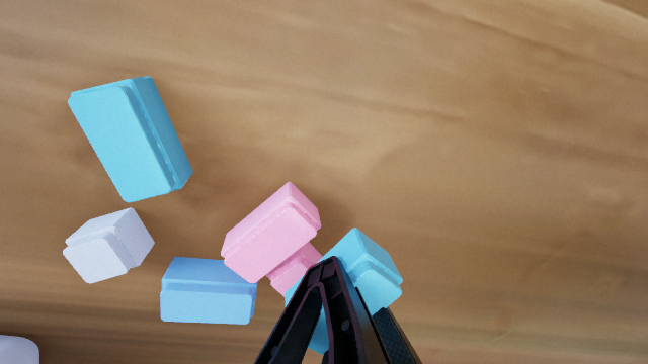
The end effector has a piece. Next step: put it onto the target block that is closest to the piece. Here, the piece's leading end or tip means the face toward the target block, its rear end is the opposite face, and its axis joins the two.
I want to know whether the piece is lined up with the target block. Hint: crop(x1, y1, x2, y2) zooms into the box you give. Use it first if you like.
crop(180, 50, 480, 350)
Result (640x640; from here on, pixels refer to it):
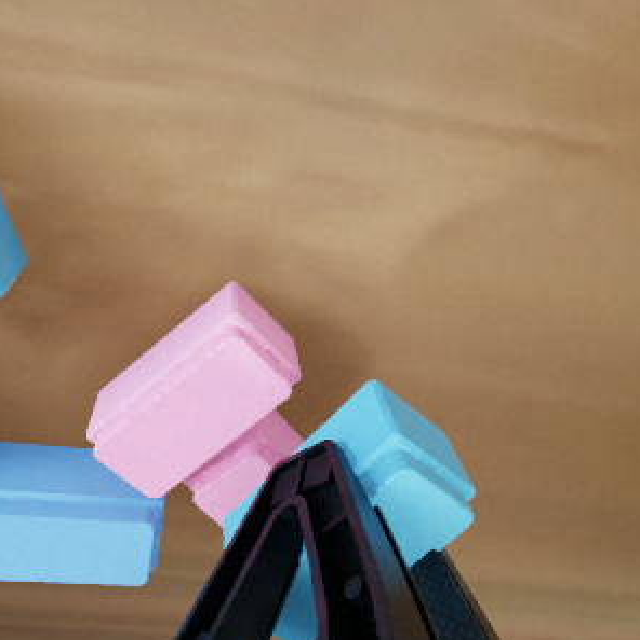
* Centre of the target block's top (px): [192, 422]
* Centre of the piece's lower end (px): [333, 477]
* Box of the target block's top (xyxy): [86, 332, 298, 504]
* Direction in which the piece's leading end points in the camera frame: [-0.14, -0.41, 0.90]
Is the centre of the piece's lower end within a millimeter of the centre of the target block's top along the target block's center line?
No
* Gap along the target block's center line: 9.5 mm
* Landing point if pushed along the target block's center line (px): [325, 444]
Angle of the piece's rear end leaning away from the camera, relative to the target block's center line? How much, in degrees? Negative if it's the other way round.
1
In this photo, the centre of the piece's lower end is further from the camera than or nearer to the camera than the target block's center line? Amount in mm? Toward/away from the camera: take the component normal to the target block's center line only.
8.9 mm further
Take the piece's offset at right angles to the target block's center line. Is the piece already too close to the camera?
No
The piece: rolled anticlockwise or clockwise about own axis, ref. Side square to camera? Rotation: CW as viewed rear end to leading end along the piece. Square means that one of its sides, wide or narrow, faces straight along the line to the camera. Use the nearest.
Anticlockwise
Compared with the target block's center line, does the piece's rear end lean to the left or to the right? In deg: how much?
1 deg right
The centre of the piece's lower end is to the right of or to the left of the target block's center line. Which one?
Right
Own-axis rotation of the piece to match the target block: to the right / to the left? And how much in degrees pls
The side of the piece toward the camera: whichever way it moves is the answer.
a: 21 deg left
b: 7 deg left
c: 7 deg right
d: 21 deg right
c
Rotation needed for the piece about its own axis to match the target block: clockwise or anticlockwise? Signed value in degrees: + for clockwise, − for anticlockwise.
7
